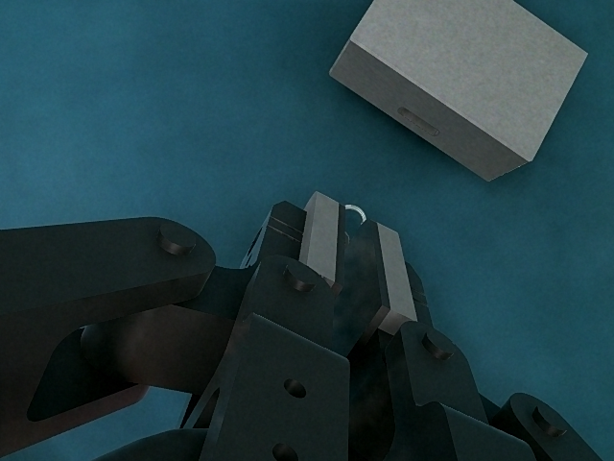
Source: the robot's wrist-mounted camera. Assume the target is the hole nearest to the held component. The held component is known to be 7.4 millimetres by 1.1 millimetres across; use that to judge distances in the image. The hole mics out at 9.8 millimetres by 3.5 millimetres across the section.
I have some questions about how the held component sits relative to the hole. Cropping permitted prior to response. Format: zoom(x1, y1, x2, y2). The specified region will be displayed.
zoom(320, 60, 510, 250)
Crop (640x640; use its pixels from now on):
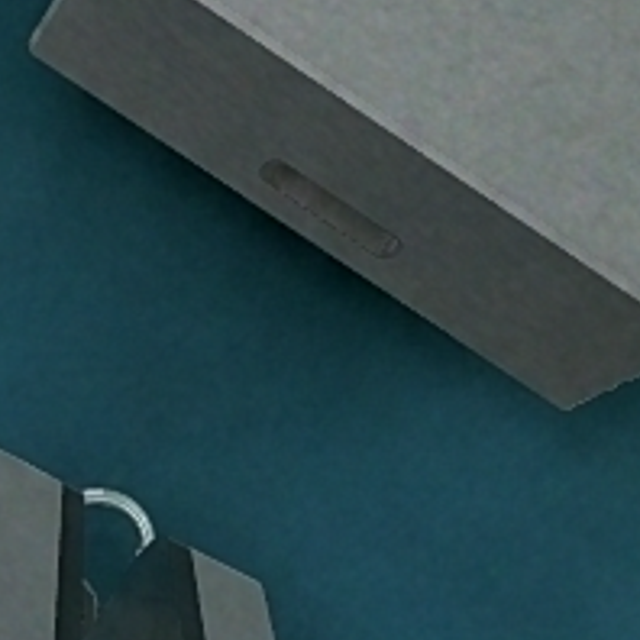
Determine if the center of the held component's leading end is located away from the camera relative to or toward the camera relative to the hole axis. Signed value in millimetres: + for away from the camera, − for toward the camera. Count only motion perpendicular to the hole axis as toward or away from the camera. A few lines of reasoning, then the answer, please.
Leading end at (127, 496), hole at (330, 209)
Gap along the axis ≈ 24.6 mm
Pushed straight in, it lands at (307, 192)
Its miss has a component of 4.0 px toward the camera
Scale that way ≈ 7.13 px/mm
Offset = 4.0 / 7.13 = 0.6 mm
Final answer: -0.6
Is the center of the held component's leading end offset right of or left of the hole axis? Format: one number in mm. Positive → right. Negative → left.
-1.9
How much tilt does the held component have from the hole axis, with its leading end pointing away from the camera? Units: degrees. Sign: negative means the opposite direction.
-27
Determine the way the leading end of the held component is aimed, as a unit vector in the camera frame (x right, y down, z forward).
[0.51, -0.83, -0.22]
